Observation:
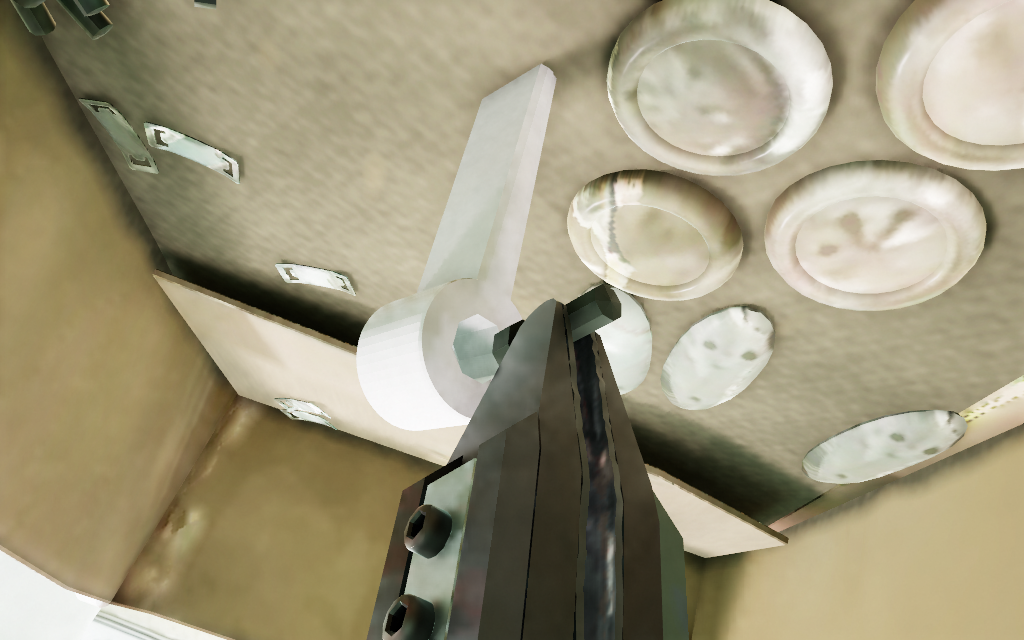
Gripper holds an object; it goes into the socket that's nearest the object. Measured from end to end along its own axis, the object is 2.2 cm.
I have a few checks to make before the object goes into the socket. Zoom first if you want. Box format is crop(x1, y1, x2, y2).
crop(420, 280, 650, 510)
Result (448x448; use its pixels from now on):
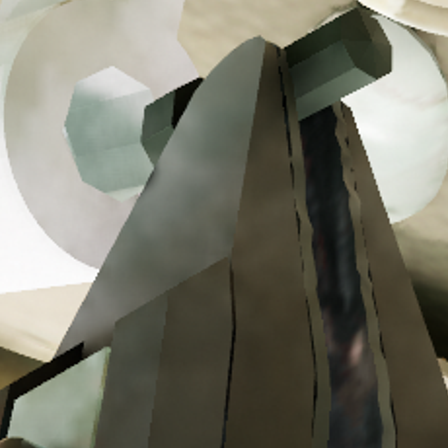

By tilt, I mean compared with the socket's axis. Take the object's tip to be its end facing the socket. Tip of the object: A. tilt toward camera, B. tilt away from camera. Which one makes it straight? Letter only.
B

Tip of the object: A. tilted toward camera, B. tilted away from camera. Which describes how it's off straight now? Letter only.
A

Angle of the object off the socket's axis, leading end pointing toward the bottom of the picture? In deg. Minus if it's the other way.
12

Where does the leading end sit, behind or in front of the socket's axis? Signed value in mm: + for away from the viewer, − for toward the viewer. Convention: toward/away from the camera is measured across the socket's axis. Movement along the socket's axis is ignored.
0.6

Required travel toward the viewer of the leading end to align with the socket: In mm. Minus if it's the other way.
0.6

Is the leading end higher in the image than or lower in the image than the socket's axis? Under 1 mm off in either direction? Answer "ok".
Lower

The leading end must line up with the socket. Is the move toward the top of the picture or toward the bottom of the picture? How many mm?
2.2 mm up
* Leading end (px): (181,144)
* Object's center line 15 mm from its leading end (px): (306,76)
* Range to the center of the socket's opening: 12.6 cm
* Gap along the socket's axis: 7.0 mm
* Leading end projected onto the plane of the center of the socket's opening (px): (126,156)
